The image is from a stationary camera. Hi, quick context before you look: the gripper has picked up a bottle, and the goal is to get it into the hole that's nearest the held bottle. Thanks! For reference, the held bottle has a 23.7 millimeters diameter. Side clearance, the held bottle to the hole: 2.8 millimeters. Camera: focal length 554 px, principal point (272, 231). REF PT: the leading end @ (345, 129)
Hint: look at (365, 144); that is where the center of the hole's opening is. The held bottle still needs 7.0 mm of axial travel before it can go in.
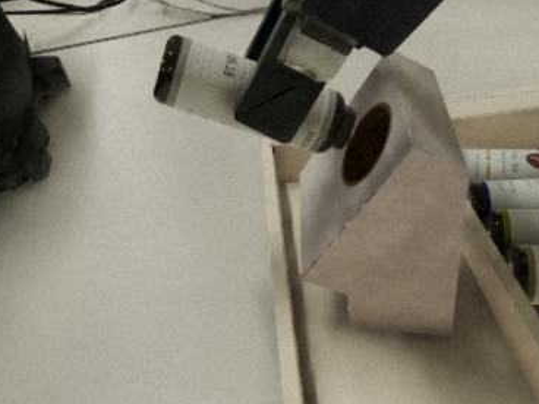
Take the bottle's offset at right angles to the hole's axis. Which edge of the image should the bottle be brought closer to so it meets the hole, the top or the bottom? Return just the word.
bottom
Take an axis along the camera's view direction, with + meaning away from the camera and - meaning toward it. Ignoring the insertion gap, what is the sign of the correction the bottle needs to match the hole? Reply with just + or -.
-
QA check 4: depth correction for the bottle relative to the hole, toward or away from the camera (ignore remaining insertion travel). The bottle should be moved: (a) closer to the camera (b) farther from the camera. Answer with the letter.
a
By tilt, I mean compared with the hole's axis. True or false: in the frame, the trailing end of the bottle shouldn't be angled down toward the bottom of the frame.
True
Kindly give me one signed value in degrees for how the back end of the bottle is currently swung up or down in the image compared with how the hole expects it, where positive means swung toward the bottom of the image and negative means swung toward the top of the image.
+5°
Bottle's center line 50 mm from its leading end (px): (215, 85)
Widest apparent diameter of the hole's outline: 83 px
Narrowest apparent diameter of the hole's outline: 32 px
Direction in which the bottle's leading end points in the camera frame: [0.93, 0.25, 0.25]
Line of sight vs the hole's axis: 67 deg
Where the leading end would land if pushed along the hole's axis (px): (361, 136)
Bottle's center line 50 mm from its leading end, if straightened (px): (220, 72)
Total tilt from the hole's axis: 6 deg
